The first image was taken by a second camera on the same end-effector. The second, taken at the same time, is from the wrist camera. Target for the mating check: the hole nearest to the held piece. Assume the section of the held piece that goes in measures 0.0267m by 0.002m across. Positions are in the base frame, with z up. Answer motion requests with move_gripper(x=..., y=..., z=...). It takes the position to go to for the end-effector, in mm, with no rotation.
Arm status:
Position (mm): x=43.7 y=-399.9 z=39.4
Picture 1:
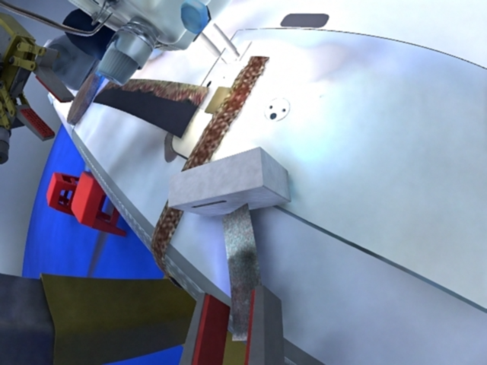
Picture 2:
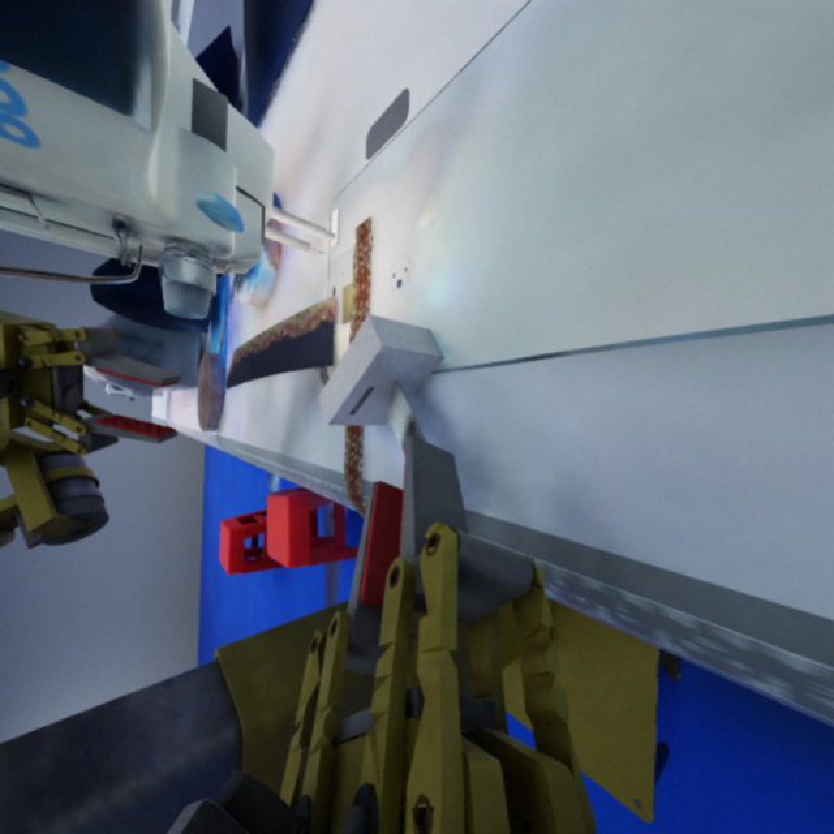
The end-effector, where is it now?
x=43.7 y=-399.9 z=39.4
